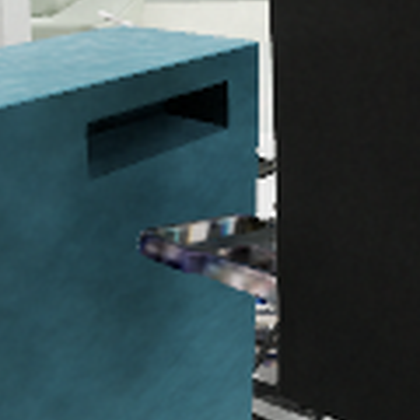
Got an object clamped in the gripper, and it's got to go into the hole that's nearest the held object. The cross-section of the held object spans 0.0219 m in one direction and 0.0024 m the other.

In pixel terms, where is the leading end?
(190, 228)
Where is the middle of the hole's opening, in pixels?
(165, 126)
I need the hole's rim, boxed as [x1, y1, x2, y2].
[85, 79, 228, 181]
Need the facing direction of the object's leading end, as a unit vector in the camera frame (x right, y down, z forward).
[-0.76, -0.11, 0.64]
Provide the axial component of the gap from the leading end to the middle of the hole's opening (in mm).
6.1 mm
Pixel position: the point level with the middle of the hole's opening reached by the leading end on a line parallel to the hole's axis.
(154, 216)
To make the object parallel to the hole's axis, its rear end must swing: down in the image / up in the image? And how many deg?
down, 0.1 degrees
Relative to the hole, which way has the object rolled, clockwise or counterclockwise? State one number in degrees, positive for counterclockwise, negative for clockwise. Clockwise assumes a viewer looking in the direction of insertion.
-13.9
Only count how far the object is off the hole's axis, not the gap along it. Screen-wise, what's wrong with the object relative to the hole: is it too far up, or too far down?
It's too far down on the screen.
